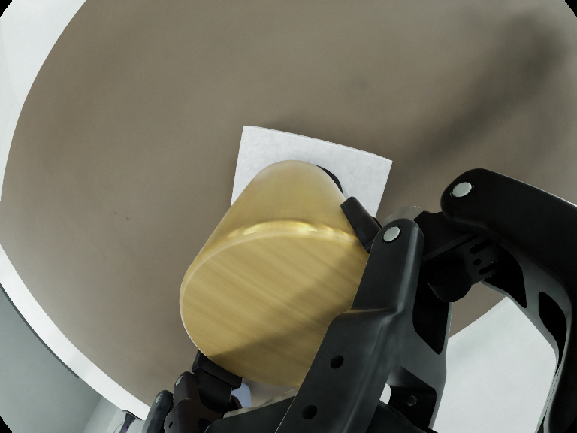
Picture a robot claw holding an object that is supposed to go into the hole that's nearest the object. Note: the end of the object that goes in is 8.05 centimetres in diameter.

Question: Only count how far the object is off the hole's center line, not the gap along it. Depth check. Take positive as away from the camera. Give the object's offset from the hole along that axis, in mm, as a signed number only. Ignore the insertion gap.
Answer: -5.3

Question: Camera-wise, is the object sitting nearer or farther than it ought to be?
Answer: nearer

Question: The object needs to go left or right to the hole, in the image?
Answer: Right

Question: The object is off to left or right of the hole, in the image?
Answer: Left
